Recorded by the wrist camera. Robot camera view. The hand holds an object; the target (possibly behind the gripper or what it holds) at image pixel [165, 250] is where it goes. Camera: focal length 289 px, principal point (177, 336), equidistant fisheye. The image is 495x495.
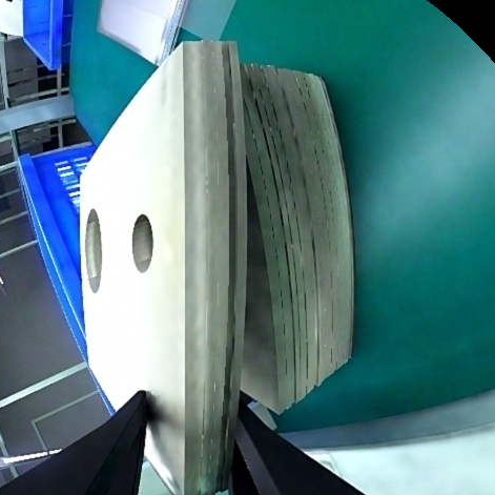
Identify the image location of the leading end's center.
(139, 265)

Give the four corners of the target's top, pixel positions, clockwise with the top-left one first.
(99, 164), (220, 60), (279, 415), (146, 329)

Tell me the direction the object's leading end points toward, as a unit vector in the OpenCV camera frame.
[0.89, -0.13, 0.44]

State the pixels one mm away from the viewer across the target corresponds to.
0.7

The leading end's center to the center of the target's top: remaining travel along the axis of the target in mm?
25.9 mm

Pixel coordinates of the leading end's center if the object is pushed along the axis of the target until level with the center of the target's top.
(180, 252)

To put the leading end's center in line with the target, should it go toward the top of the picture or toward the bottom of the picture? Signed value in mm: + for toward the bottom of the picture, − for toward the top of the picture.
-3.3

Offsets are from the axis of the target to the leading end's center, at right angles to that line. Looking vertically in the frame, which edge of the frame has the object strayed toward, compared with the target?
The bottom edge

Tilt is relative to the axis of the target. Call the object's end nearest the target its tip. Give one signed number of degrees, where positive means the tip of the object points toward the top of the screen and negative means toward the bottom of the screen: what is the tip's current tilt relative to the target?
-16

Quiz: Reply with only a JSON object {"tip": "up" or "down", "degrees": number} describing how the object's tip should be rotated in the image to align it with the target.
{"tip": "up", "degrees": 16}

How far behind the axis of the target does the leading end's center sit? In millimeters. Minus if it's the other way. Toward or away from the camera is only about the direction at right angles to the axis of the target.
-17.7

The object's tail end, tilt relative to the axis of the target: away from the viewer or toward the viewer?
toward

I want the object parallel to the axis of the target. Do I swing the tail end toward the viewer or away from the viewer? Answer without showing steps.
away

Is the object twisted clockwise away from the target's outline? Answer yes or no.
No

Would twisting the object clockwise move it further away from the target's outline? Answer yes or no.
No
